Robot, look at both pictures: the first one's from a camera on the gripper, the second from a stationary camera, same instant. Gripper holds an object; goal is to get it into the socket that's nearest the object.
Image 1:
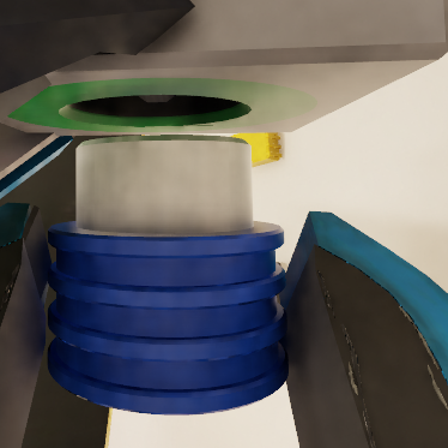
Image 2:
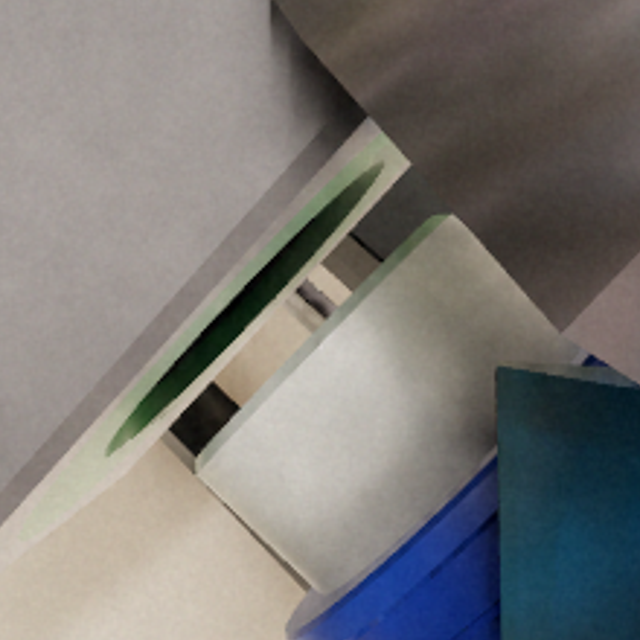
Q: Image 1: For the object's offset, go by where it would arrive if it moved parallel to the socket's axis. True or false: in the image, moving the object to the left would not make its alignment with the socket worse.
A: True

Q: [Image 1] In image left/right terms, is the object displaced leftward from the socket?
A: No

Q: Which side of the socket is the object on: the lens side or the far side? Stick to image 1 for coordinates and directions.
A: the lens side
